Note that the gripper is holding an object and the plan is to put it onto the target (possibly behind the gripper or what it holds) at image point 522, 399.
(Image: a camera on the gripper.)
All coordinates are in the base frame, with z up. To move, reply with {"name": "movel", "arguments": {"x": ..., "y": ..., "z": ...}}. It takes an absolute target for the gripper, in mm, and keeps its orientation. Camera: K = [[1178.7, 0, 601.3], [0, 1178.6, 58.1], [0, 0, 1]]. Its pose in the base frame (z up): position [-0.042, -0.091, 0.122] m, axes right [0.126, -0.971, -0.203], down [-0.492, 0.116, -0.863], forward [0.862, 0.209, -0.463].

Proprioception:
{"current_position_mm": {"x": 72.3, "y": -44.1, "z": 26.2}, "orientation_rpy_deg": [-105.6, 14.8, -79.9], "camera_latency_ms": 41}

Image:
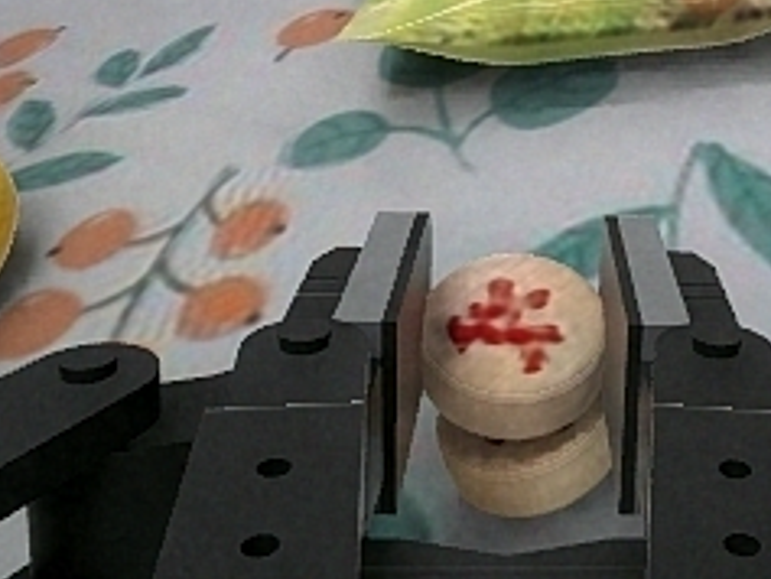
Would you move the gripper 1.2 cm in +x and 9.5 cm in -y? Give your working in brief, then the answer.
Now at {"x": 72.3, "y": -44.1, "z": 26.2}
Move by {"x": 12.0, "y": -95.0, "z": 0.0}
x: 72.3 + 12.0 = 84.3
y: -44.1 - 95.0 = -139.1
z: 26.2 + 0.0 = 26.2
Final answer: {"name": "movel", "arguments": {"x": 84.3, "y": -139.1, "z": 26.2}}
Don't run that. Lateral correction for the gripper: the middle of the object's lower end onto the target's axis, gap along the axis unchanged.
{"name": "movel", "arguments": {"x": 72.5, "y": -43.8, "z": 26.2}}
